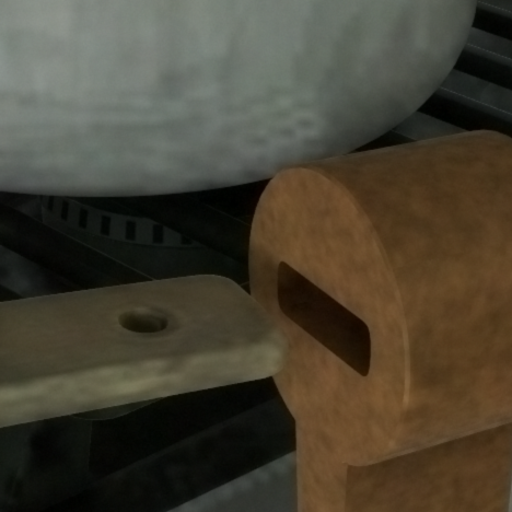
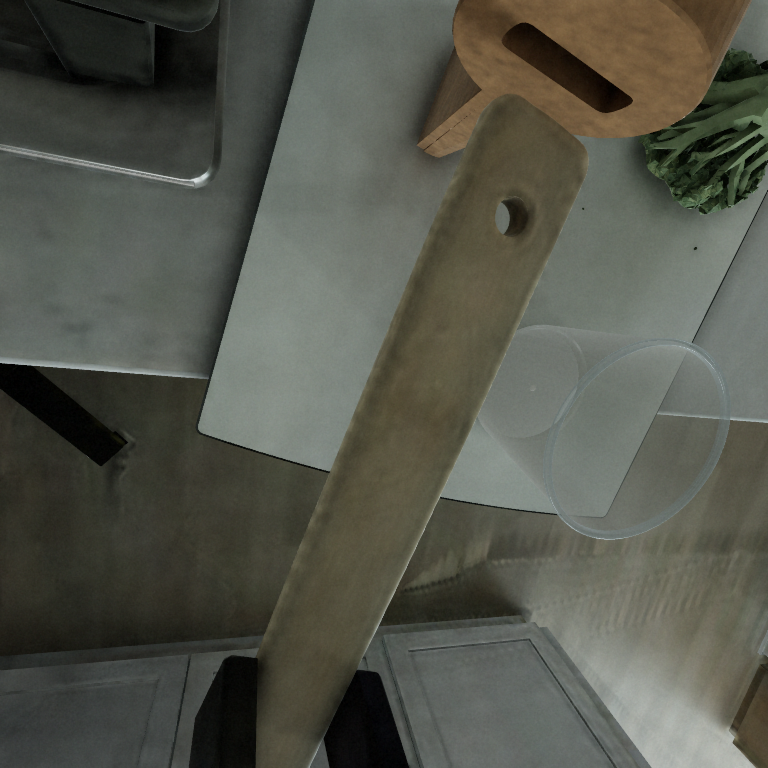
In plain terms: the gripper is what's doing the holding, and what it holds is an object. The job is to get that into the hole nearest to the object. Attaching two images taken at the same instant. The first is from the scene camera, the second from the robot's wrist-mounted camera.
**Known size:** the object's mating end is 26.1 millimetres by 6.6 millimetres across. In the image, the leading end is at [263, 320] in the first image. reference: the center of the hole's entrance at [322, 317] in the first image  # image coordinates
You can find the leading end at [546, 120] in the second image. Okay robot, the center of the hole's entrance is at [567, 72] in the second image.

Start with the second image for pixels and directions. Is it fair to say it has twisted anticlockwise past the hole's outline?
No
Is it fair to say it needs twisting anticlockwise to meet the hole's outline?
Yes
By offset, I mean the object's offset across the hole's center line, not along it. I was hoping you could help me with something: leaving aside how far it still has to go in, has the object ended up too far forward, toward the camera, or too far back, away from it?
forward
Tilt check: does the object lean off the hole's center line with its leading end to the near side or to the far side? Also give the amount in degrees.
3.8° to the far side
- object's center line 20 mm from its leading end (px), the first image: [144, 339]
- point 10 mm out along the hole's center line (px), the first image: [267, 331]
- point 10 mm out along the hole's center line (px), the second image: [545, 123]
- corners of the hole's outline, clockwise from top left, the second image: [496, 41], [522, 17], [638, 102], [604, 115]
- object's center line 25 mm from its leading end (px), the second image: [492, 240]
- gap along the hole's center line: 10.2 mm
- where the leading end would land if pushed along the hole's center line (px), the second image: [569, 66]
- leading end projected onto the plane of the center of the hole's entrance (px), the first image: [319, 306]
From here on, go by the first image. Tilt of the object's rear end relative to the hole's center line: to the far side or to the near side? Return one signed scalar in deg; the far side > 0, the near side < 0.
0.3
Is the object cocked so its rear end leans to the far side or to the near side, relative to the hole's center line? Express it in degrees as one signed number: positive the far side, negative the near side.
0.3
